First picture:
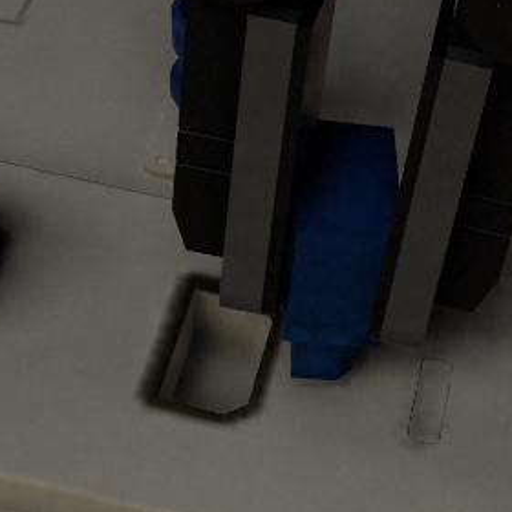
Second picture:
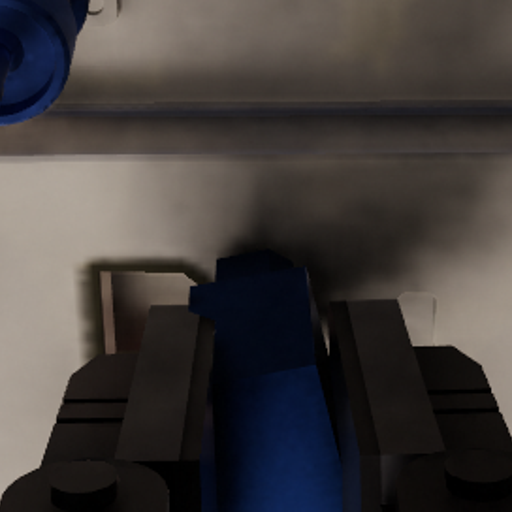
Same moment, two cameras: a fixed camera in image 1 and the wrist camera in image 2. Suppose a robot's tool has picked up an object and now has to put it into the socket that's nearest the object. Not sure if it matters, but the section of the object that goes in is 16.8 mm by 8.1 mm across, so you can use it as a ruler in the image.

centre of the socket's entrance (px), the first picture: (218, 347)
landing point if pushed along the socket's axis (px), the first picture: (319, 340)
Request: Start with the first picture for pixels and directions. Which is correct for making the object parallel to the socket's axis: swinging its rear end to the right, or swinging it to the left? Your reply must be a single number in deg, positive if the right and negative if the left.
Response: -1
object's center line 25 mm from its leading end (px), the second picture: (274, 468)
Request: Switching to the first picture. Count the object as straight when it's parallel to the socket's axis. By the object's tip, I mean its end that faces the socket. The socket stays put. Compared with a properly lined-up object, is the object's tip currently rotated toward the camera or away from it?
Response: The tip is rotated 5° toward the camera.
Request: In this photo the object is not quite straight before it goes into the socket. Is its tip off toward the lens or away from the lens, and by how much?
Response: Toward the lens, 5°
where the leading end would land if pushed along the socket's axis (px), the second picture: (268, 309)
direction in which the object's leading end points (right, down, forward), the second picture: [0.00, -0.33, 0.94]
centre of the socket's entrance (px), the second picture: (155, 347)
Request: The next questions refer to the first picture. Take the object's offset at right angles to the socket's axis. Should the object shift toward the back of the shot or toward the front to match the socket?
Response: Toward the front
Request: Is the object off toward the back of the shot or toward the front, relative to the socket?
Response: Toward the back
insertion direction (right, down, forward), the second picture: [0.01, -0.42, 0.91]
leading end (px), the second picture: (268, 318)
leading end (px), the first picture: (320, 332)
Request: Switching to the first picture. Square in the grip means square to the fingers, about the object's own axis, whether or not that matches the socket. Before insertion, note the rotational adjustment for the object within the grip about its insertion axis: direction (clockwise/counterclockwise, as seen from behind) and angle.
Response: Clockwise, 11°
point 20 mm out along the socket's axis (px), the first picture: (224, 241)
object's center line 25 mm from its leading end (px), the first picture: (346, 184)
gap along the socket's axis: 1.5 mm
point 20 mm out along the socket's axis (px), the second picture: (143, 479)
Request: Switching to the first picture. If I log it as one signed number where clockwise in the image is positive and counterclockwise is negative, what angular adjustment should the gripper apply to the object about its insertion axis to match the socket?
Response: 12°
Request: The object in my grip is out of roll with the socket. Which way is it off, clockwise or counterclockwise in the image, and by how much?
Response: Counterclockwise, by 12°.
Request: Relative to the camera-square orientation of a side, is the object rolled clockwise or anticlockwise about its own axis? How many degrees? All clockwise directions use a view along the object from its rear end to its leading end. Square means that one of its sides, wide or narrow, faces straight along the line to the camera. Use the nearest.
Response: anticlockwise, 8 deg
